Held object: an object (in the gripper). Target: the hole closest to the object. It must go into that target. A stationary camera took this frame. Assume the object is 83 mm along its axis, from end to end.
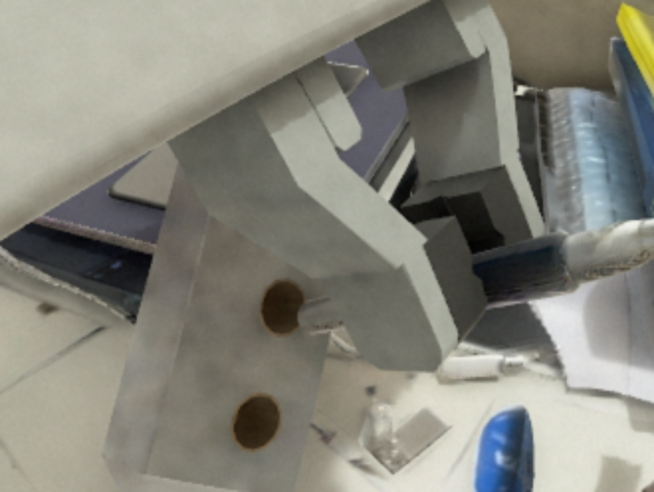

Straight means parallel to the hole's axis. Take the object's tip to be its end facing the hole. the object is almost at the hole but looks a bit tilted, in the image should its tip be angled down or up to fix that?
its tip should be angled up.
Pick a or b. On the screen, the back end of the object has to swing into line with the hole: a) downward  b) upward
a
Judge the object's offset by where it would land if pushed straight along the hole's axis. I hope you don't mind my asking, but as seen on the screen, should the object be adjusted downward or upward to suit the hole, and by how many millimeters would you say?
Upward, 2.3 mm
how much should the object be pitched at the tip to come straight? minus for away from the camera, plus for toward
+4°
